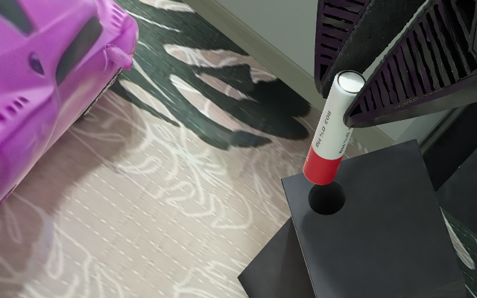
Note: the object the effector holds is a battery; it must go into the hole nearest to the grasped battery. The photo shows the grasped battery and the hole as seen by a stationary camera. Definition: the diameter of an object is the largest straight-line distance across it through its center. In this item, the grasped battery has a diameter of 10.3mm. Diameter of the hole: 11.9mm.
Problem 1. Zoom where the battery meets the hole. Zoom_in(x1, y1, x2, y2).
zoom_in(220, 80, 380, 240)
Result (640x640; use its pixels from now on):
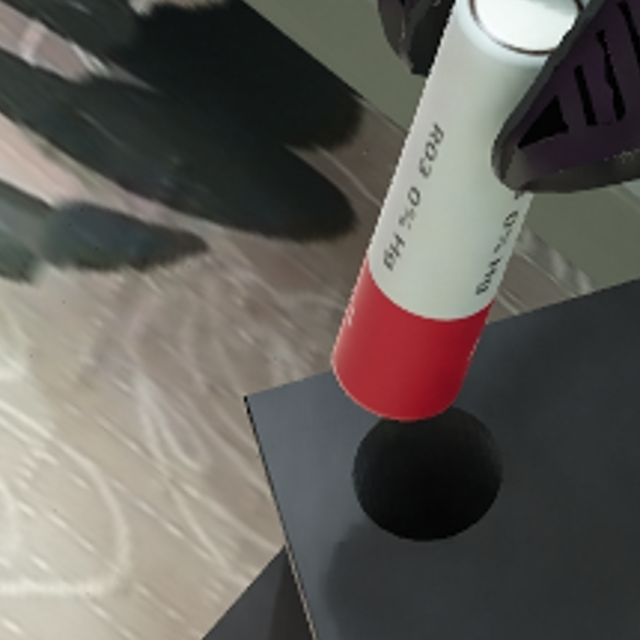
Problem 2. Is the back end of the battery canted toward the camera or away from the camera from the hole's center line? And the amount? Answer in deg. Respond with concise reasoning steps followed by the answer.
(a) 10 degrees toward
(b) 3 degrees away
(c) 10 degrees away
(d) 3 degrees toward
Leading end at (392, 380)
30 mm back along its center line: (482, 133)
If it were straight, that would be at (351, 211)
The difference has a component of 60.3 px away from the camera
At about 12.04 px/mm, that's 60.3 / 12.04 = 5.0 mm
Its back end leans asin(5.0 / 30) = 10° that way, so its leading end points toward the camera
=> c
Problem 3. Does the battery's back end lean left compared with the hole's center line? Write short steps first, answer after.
Leading end at (392, 380)
30 mm back along its center line: (482, 133)
If it were straight, that would be at (351, 211)
The difference has a component of 145.3 px right
At about 13.51 px/mm, that's 145.3 / 13.51 = 10.8 mm
Its back end leans asin(10.8 / 30) = 21° that way, so its leading end points left
=> No
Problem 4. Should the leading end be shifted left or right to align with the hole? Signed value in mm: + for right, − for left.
1.0
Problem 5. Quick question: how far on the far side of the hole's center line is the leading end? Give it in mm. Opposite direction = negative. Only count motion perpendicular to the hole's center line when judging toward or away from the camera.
1.5
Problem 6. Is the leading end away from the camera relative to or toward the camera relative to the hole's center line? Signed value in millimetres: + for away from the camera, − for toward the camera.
1.5
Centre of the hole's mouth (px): (427, 471)
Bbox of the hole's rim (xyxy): [352, 403, 502, 540]
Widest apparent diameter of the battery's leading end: 130 px
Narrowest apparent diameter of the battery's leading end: 98 px
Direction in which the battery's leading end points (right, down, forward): [-0.19, 0.62, 0.76]
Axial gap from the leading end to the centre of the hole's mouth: 14.8 mm
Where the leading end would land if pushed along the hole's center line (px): (411, 458)
